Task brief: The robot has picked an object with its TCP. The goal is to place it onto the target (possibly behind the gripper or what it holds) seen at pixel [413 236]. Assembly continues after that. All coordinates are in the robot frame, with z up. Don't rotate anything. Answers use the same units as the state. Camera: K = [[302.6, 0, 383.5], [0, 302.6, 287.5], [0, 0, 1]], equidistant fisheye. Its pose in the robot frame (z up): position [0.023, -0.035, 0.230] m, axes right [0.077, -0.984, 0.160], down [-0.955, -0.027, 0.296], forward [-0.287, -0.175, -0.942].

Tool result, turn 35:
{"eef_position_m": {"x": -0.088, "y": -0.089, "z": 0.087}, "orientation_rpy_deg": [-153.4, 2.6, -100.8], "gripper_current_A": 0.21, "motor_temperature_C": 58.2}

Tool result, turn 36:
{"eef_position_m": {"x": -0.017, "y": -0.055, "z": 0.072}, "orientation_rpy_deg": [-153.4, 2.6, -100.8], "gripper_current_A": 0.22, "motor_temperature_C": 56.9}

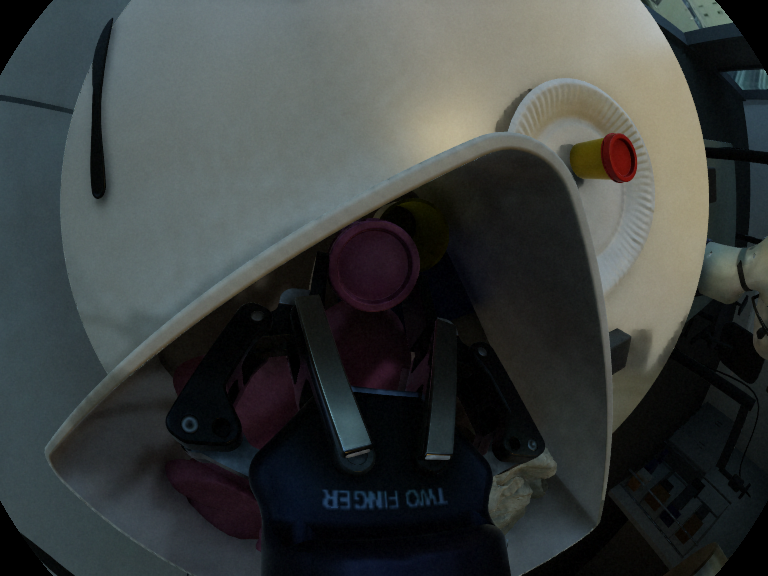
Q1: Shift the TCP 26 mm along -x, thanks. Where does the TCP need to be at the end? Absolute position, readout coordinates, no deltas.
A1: {"x": -0.043, "y": -0.055, "z": 0.072}

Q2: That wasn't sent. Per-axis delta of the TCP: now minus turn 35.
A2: {"x": 0.071, "y": 0.034, "z": -0.015}

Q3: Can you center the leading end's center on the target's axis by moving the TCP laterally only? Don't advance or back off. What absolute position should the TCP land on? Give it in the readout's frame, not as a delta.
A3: {"x": -0.003, "y": -0.080, "z": 0.072}
